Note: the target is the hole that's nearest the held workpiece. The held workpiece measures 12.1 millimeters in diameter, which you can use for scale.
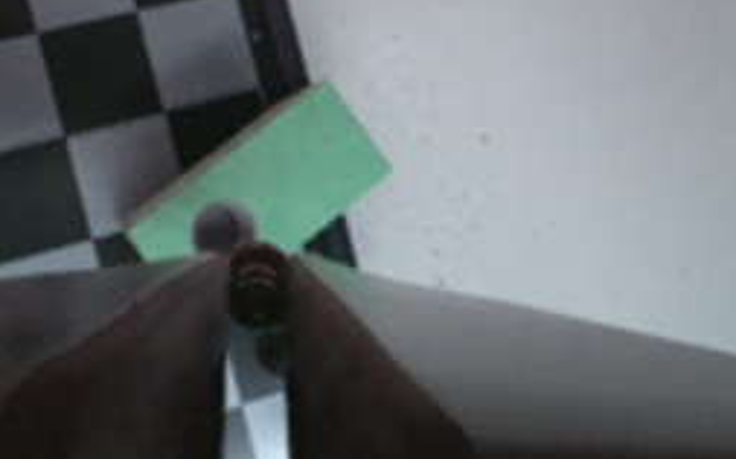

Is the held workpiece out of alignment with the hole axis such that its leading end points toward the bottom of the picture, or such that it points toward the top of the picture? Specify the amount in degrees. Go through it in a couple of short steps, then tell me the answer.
Leading end at (256, 276)
20 mm back along its center line: (257, 305)
If it were straight, that would be at (295, 294)
The difference has a component of 11.3 px toward the bottom of the picture
At about 7.42 px/mm, that's 11.3 / 7.42 = 1.5 mm
Its back end leans asin(1.5 / 20) = 4° that way, so its leading end points toward the top of the picture
Answer: 4° up

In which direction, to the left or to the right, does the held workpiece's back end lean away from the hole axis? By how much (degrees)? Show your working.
Leading end at (256, 276)
20 mm back along its center line: (257, 305)
If it were straight, that would be at (295, 294)
The difference has a component of 37.0 px to the left
At about 7.14 px/mm, that's 37.0 / 7.14 = 5.2 mm
Its back end leans asin(5.2 / 20) = 15° that way, so its leading end points to the right
Answer: 15° left

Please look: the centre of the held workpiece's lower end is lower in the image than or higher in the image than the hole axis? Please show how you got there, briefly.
Leading end at (256, 276), hole at (224, 234)
Gap along the axis ≈ 26.9 mm
Pushed straight in, it lands at (223, 260)
Its miss has a component of 25.3 px toward the bottom of the picture
Scale that way ≈ 4.74 px/mm
Offset = 25.3 / 4.74 = 5.3 mm
Answer: Lower
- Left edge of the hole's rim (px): (193, 234)
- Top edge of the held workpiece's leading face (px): (256, 240)
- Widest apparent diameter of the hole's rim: 63 px
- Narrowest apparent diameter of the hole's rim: 61 px
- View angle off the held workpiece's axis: 12°
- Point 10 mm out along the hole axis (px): (235, 237)
